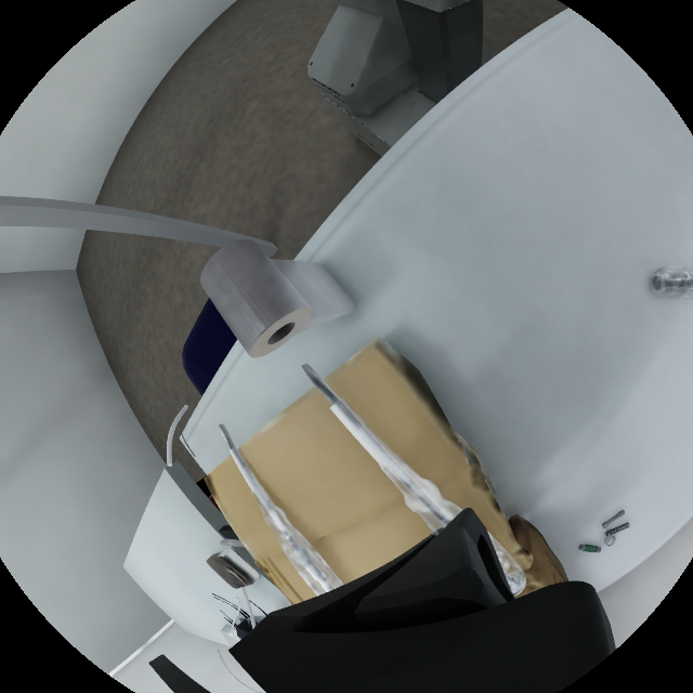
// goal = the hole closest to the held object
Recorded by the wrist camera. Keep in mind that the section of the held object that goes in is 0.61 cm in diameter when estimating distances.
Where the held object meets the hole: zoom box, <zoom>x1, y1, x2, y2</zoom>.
<zoom>220, 280, 380, 440</zoom>
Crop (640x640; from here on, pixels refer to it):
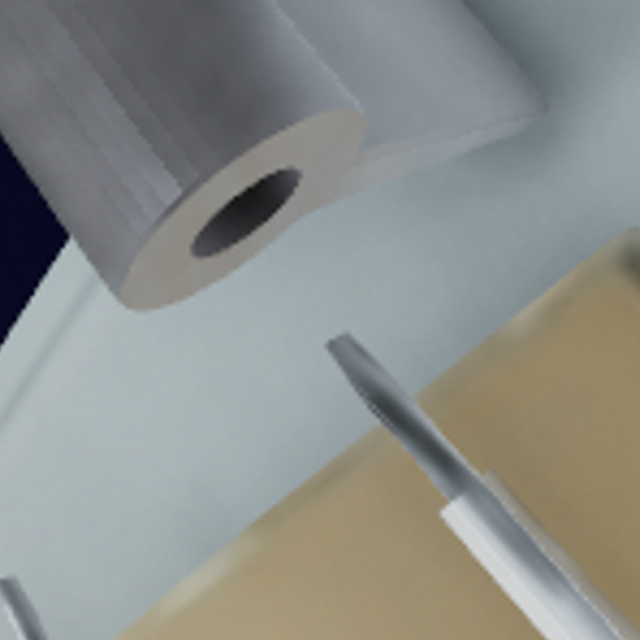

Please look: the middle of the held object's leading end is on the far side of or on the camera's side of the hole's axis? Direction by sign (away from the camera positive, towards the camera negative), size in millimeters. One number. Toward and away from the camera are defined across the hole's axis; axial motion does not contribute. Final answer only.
-0.1

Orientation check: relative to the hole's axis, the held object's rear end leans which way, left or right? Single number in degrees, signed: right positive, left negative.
1.4
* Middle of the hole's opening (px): (246, 213)
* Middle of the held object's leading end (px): (336, 338)
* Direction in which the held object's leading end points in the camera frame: [-0.66, -0.75, 0.09]
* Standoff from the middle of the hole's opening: 13.6 mm
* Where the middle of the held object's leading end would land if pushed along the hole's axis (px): (241, 217)
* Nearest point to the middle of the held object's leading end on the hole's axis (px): (341, 334)
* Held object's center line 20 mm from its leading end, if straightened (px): (485, 522)
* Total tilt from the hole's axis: 1.6°
